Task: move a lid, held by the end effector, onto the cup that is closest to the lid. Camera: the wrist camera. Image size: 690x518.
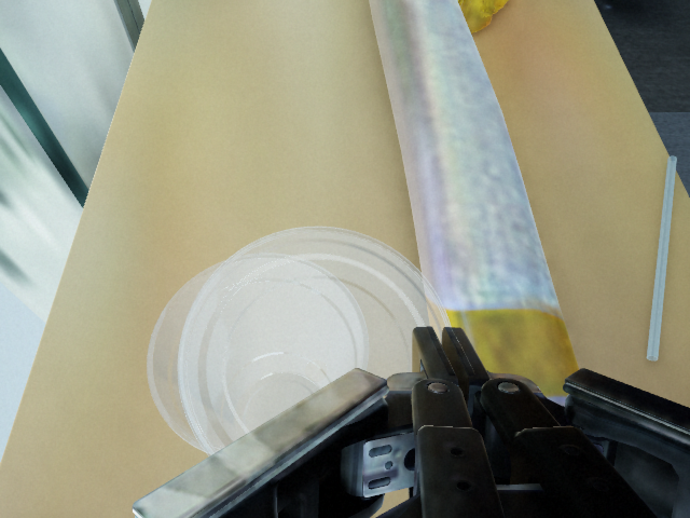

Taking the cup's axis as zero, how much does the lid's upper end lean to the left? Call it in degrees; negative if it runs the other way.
+9
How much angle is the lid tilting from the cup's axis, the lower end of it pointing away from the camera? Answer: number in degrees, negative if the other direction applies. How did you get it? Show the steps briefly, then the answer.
Lower end at [317, 365]
10 mm back along its center line: [315, 372]
If it were straight, that would be at [316, 354]
The difference has a component of 15.6 px nearer to the camera
At about 2.92 px/mm, that's 15.6 / 2.92 = 5.3 mm
Its upper end leans asin(5.3 / 10) = 32° that way, so its lower end points further from the camera
Final answer: +32
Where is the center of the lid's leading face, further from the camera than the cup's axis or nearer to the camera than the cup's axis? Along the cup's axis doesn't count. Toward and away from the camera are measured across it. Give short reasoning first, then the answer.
Lower end at [317, 365], cup at [259, 344]
Gap along the axis ≈ 29.4 mm
Pushed straight on, it lands at [319, 392]
Its miss has a component of 61.6 px nearer to the camera
Scale that way ≈ 2.36 px/mm
Offset = 61.6 / 2.36 = 26.1 mm
Final answer: Nearer
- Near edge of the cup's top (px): [280, 456]
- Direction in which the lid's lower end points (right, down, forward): [0.00, -0.02, 1.00]
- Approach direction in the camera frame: [-0.01, 0.54, 0.84]
